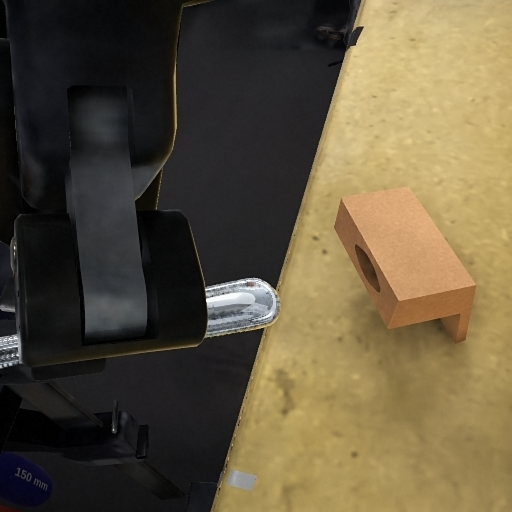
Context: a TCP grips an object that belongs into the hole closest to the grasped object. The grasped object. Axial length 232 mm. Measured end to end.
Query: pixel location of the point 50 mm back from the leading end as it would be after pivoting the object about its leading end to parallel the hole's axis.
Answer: (133, 326)
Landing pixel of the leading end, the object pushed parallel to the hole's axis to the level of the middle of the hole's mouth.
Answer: (363, 281)
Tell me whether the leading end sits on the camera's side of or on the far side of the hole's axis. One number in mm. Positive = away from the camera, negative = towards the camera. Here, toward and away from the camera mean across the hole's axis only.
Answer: +5.4
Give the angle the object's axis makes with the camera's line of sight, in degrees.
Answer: 74°
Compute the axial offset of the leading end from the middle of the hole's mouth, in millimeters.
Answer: 31.8 mm
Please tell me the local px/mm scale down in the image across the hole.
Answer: 2.9
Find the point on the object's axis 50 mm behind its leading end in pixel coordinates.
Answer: (133, 326)
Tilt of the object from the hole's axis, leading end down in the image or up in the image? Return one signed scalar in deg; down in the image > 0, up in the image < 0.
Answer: 0
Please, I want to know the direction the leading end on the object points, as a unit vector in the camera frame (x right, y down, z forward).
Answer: [0.95, -0.17, 0.25]
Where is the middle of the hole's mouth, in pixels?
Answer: (367, 267)
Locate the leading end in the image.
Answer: (279, 297)
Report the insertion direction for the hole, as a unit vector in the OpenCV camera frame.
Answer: [0.95, -0.17, 0.24]
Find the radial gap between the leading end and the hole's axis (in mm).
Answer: 6.9 mm
